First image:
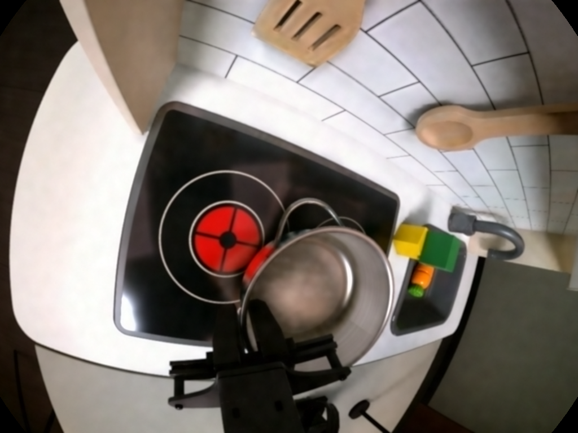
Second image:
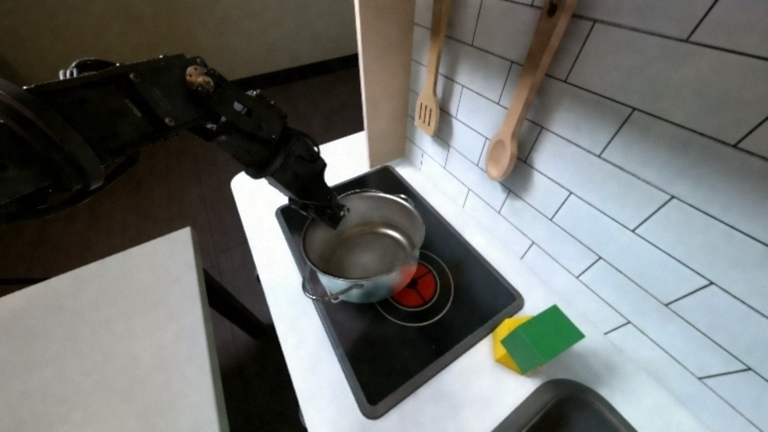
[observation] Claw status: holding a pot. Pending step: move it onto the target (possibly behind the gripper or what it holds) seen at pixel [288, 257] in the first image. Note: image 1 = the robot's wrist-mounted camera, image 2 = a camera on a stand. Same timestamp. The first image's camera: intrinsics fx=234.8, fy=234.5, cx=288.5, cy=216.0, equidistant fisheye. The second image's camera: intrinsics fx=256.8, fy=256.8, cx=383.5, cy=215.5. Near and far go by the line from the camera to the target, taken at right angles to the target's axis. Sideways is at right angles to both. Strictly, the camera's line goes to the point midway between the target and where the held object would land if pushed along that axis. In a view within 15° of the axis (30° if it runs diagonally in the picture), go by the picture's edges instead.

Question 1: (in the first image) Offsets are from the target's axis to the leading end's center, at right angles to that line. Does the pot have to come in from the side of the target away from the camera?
Yes

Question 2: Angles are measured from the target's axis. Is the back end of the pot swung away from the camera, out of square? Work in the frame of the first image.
No

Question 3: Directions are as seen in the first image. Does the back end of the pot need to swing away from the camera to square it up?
Yes

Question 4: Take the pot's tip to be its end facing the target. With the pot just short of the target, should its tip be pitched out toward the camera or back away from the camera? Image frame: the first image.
Out toward the camera

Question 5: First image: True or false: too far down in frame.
True

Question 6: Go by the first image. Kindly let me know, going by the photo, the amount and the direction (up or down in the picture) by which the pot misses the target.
Down, 19 mm
